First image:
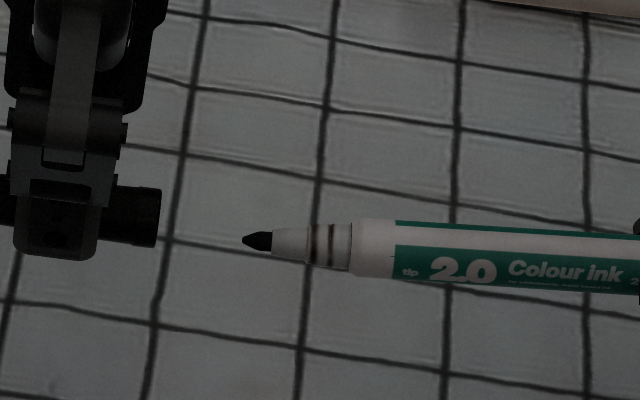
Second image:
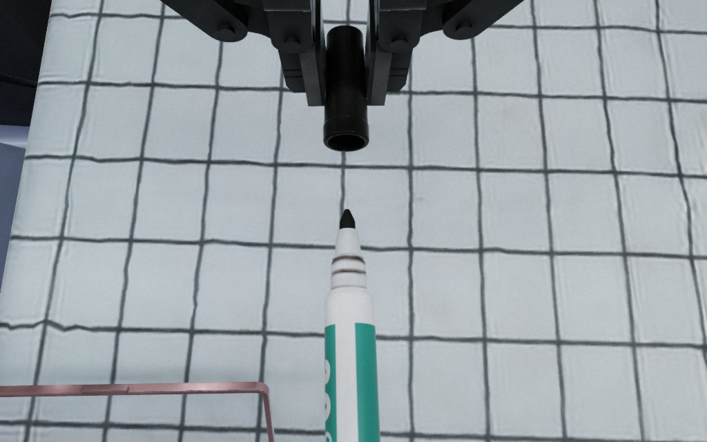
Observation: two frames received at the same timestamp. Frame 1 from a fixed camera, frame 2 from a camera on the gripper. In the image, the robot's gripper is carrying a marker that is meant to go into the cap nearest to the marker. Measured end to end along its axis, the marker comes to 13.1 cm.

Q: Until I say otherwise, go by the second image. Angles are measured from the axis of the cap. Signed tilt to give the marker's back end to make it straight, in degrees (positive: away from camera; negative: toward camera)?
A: +4°

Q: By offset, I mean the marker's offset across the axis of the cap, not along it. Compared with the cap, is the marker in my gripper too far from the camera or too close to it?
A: It's too far from the camera.

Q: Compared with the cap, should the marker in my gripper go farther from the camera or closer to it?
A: It should go closer to the camera.

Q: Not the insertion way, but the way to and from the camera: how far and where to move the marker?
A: 4.0 mm closer to the camera
